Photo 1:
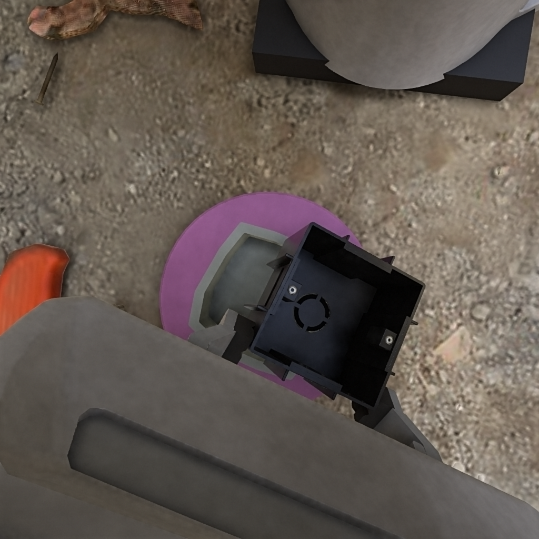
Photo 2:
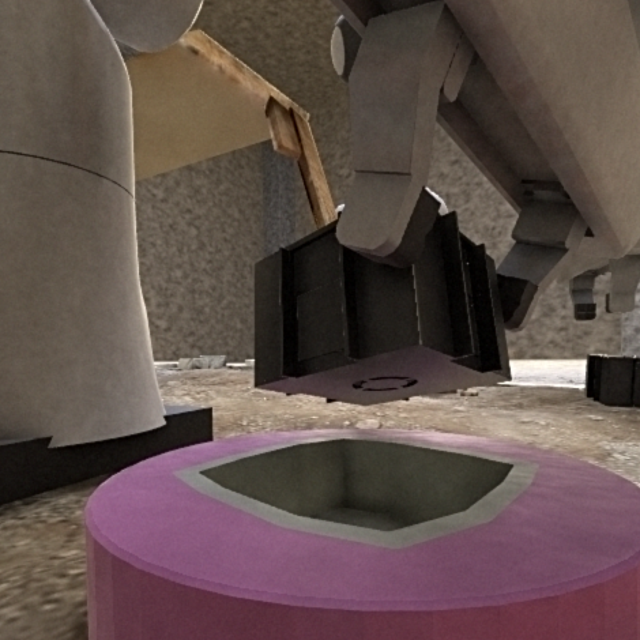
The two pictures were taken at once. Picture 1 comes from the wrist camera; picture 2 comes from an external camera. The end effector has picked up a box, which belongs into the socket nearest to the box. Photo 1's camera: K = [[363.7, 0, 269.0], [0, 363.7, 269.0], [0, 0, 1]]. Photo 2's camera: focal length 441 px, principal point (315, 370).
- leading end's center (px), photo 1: (311, 312)
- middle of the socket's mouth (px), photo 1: (265, 300)
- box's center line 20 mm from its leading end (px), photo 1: (323, 313)
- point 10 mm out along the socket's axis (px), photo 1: (264, 302)
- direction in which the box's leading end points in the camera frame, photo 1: [-0.20, 0.09, 0.98]
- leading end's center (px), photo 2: (384, 384)
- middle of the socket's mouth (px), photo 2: (357, 468)
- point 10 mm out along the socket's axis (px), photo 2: (357, 433)
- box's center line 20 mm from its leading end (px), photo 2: (380, 328)
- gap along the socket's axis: 2.2 cm
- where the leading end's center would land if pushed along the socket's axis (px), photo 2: (385, 449)
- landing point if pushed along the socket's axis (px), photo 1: (309, 308)
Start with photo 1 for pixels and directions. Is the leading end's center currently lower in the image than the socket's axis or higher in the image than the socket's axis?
lower
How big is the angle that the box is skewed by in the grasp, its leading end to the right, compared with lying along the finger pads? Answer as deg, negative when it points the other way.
0
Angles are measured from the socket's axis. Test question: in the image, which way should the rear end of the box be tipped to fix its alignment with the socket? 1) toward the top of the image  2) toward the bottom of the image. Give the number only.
2
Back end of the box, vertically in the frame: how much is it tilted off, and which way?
6°, up
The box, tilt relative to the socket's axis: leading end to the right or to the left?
left
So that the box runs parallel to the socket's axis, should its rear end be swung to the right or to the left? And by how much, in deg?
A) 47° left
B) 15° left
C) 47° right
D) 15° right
B
